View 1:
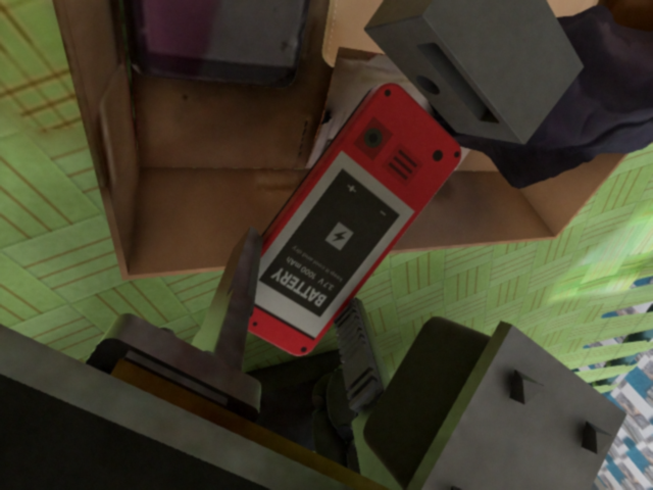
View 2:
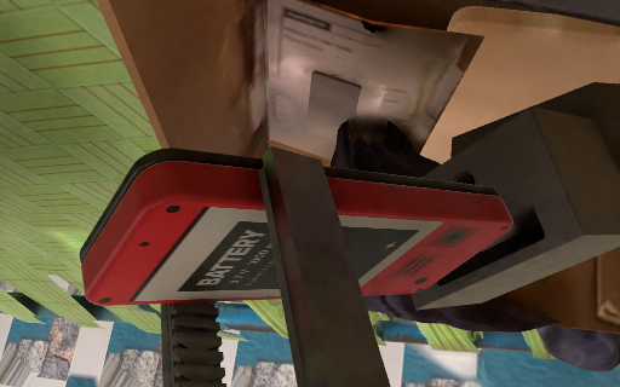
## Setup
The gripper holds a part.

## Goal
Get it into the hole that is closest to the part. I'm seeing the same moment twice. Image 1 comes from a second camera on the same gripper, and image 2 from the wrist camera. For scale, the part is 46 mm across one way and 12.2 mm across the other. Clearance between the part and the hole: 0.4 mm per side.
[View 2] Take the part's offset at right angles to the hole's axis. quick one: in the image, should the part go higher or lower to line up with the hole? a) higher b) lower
b

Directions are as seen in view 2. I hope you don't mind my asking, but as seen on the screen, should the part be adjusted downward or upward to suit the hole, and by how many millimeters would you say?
Downward, 1 mm

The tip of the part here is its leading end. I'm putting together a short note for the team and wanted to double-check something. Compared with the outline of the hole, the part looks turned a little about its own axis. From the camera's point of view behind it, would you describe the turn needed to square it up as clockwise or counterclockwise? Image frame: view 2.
Clockwise

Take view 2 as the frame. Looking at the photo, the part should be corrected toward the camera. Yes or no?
No

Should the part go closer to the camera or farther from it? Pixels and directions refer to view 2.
Farther

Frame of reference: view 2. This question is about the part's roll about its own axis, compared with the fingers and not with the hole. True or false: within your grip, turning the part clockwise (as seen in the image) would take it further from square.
True

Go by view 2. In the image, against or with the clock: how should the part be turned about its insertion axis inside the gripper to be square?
against the clock

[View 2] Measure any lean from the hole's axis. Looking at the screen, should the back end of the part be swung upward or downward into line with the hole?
downward

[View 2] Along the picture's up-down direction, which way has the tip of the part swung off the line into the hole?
Downward

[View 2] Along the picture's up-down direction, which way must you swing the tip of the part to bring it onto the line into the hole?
Upward
